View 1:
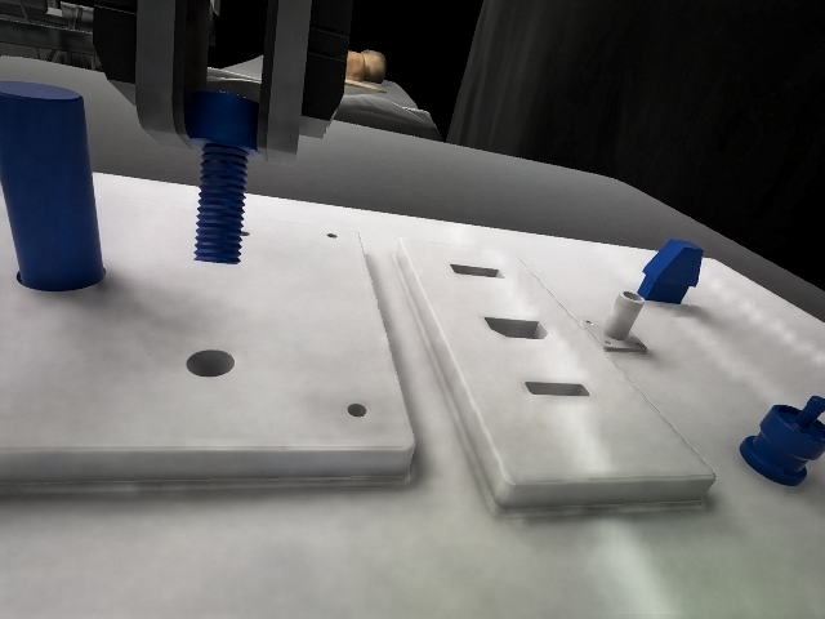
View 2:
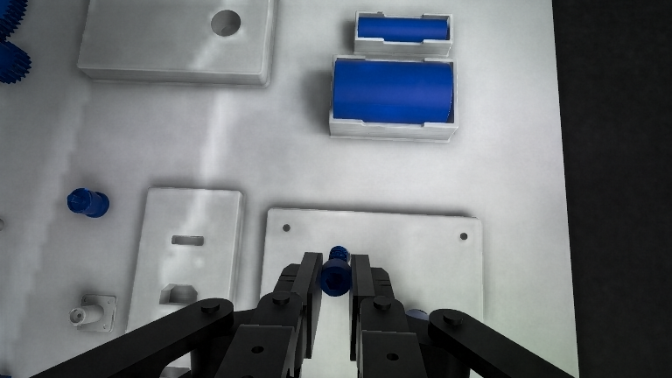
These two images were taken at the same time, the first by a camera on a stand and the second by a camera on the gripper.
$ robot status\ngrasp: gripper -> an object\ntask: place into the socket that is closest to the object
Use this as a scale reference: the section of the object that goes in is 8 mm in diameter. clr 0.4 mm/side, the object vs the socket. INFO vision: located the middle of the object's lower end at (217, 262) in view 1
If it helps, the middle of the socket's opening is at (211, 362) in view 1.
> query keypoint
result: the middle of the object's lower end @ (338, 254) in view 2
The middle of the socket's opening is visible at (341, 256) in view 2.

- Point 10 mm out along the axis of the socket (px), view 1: (211, 321)
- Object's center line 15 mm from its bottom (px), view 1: (223, 178)
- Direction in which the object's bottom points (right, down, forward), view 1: [-0.12, 0.99, 0.09]
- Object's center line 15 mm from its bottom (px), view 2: (336, 267)
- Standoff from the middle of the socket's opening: 23.0 mm
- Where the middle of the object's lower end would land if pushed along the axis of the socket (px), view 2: (339, 256)
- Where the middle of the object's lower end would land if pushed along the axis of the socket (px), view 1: (216, 362)

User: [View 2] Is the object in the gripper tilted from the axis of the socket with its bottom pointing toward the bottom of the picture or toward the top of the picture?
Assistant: Up

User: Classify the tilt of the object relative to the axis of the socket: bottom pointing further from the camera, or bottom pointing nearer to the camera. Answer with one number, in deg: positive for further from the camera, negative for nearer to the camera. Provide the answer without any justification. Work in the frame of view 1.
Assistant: -24

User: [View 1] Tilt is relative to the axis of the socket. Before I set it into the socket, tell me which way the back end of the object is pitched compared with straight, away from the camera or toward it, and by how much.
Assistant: Away from the camera by 24°
